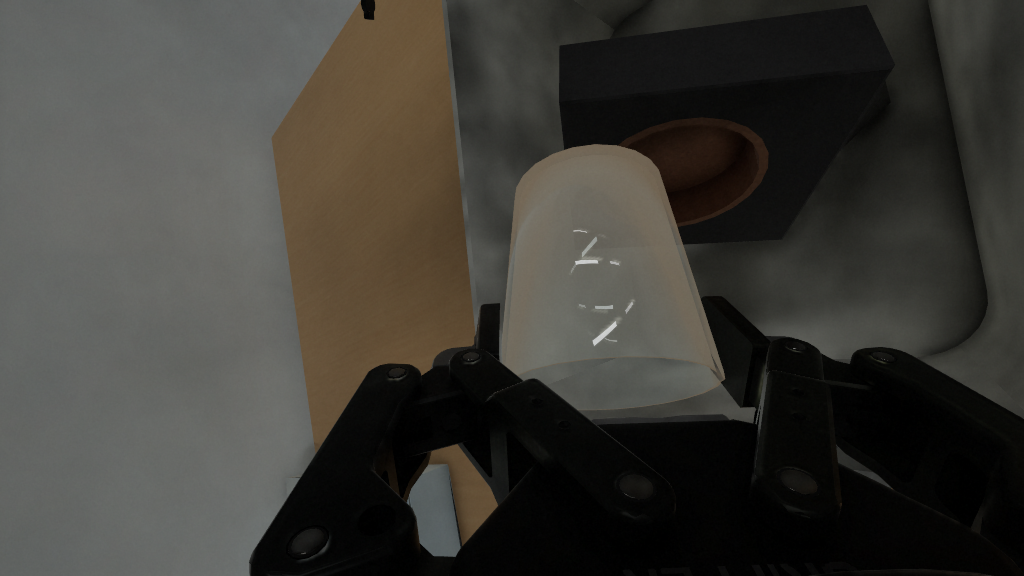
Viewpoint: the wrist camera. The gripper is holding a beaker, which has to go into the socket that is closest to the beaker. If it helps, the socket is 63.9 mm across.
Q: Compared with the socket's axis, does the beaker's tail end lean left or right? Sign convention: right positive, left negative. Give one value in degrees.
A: 3

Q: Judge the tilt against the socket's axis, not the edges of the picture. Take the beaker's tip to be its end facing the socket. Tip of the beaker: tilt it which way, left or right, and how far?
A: 3° to the right
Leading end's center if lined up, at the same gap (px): (678, 204)
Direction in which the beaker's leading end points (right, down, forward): [-0.01, -0.90, 0.44]
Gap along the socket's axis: 11.8 mm
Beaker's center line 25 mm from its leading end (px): (592, 248)
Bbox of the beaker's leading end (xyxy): [514, 143, 662, 236]

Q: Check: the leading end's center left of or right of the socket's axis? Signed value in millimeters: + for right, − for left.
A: -36.4

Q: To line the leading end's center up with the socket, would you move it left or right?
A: Right

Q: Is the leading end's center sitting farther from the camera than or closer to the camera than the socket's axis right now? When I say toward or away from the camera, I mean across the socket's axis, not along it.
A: Closer

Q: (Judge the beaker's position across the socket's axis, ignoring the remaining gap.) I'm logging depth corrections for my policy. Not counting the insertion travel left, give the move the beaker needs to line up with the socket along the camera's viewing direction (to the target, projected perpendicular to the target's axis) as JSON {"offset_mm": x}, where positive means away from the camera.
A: {"offset_mm": 13.3}
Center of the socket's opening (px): (675, 181)
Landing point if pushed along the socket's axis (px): (586, 174)
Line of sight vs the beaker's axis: 53°

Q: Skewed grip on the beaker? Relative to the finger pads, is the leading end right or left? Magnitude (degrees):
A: 1° right

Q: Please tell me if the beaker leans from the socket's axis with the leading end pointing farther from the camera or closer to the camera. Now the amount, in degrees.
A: 1° closer
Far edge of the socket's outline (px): (673, 223)
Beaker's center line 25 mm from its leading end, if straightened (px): (588, 248)
